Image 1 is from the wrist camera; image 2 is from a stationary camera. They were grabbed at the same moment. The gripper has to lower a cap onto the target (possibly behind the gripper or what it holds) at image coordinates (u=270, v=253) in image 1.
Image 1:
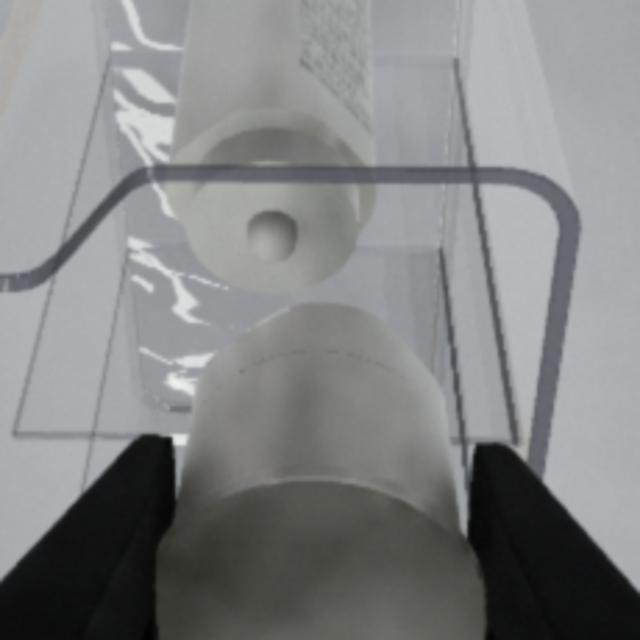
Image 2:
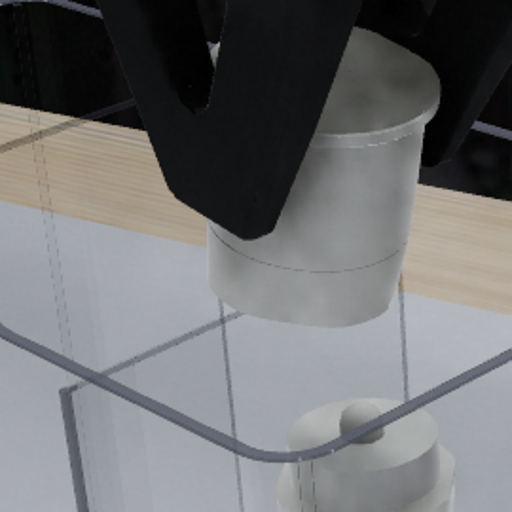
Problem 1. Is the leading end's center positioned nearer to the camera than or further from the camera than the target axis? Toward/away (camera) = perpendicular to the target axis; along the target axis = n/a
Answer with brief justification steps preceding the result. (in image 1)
Image 1: leading end at [318, 410], target at [270, 253]
Image 2: leading end at [304, 271], target at [360, 406]
Let g be the gap along the axis, d the offset away from image 1's camera, and s the offset to the right in image 1
s ≈ 5.4 mm
In image 1 it looks 14.7 mm out along the axis: 0.67 g + 0.74 d - 0.02 s = 14.7
In image 2 it looks -5.5 mm across the axis (right is positive): -0.65 d - 0.76 s = -5.5
Solving: g = 19.7 mm, d = 2.1 mm
Answer: Further

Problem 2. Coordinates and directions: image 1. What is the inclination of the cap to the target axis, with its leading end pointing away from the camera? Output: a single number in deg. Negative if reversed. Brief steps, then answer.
If it were straight, the cap would be seen about 49° from end-on
It's seen about 37° from end-on
Its rear end leans 49 - 37 = 12° nearer to the camera, so its leading end points further from the camera
Answer: 12
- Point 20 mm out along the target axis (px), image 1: [262, 395]
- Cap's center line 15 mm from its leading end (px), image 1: [316, 518]
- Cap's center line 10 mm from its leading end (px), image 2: [311, 199]
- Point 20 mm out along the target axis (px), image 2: [350, 259]
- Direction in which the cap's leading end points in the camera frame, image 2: [-0.09, 0.79, 0.61]
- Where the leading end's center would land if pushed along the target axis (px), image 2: [316, 416]
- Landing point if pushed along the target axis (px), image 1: [319, 270]
